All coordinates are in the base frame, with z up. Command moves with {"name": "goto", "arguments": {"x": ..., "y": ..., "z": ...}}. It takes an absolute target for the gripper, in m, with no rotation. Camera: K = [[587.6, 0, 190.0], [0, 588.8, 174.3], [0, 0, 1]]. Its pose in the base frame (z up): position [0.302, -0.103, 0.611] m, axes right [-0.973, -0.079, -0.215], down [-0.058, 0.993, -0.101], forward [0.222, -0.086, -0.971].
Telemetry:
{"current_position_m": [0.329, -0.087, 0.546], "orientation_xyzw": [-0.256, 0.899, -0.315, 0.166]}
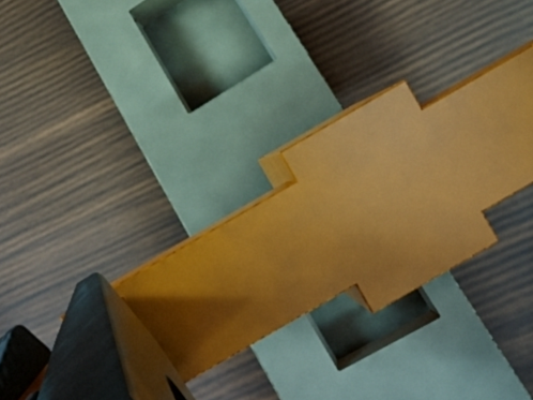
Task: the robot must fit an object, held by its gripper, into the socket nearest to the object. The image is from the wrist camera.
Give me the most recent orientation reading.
[-0.256, 0.899, -0.315, 0.166]
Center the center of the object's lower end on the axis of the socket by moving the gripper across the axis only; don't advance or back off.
{"name": "goto", "arguments": {"x": 0.326, "y": -0.069, "z": 0.546}}
